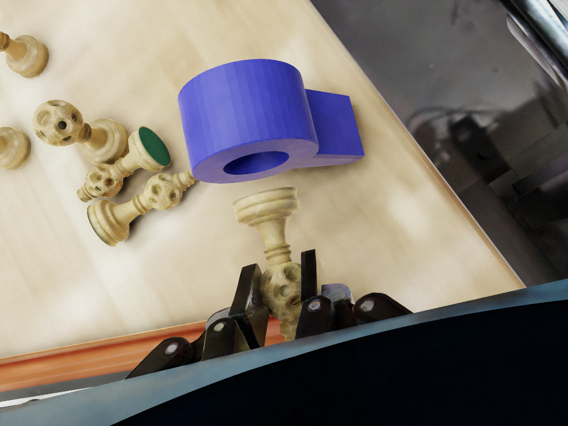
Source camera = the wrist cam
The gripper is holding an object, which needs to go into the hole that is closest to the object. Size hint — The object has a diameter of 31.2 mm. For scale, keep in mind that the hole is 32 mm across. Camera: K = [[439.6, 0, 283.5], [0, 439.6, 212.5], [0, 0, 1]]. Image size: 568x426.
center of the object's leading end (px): x=264, y=197
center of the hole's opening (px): x=256, y=163
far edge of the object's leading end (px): x=265, y=202
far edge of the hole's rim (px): x=258, y=172
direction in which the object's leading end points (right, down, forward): [-0.24, -0.96, 0.13]
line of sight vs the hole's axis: 74°
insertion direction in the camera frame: [-0.22, -0.96, 0.16]
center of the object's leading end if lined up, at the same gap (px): x=264, y=198
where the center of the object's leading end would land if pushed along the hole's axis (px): x=256, y=162
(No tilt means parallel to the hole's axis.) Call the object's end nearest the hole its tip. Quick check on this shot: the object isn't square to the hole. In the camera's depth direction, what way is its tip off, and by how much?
Toward the camera, 2°
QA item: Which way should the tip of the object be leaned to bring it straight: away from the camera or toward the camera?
The tip should be leaned 2° away from the camera.
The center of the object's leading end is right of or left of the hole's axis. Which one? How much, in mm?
right, 0.2 mm
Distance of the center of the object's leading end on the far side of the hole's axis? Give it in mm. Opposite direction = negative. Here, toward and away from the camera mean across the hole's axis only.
-1.7
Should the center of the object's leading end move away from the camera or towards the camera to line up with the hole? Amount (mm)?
away, 1.7 mm
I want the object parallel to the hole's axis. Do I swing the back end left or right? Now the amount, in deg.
left, 1°
